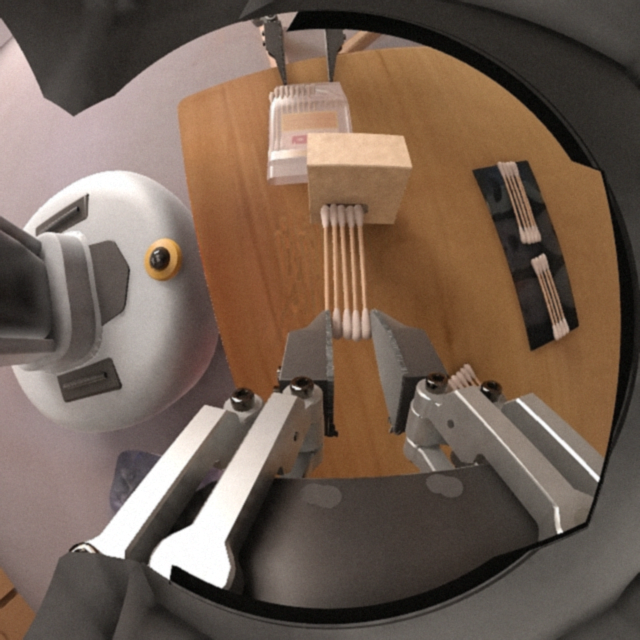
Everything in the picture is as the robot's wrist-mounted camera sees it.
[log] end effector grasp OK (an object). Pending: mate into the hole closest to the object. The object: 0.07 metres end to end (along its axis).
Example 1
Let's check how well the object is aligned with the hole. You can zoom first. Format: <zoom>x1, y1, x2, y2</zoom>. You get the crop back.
<zoom>190, 110, 420, 340</zoom>
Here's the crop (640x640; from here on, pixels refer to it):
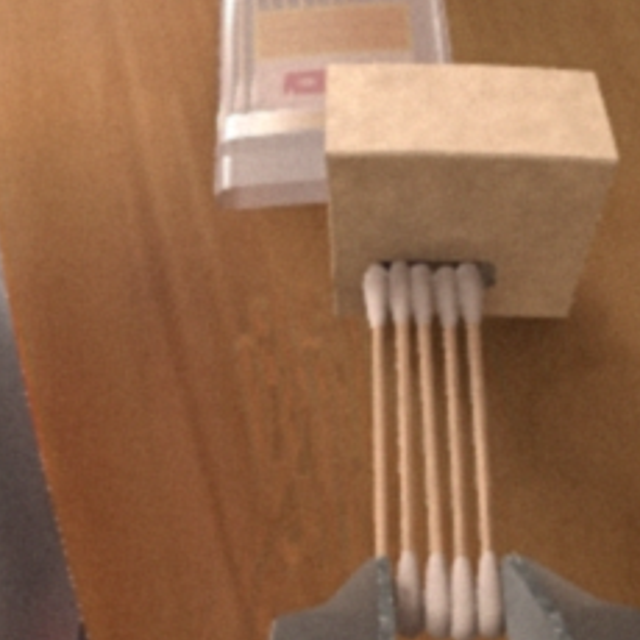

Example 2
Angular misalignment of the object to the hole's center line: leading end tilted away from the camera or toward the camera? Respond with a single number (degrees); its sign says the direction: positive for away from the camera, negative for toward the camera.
-1

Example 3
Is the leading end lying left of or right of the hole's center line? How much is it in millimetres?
left, 1.9 mm

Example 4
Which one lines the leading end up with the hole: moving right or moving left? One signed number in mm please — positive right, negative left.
+1.9

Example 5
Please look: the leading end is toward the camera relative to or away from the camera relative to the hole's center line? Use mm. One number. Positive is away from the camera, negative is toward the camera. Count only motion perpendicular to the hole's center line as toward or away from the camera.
-5.0
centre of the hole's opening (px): (434, 276)
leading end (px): (423, 264)
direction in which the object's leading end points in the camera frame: [-0.01, -0.96, 0.30]
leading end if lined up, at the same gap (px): (435, 280)
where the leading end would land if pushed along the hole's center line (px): (423, 260)
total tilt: 1°
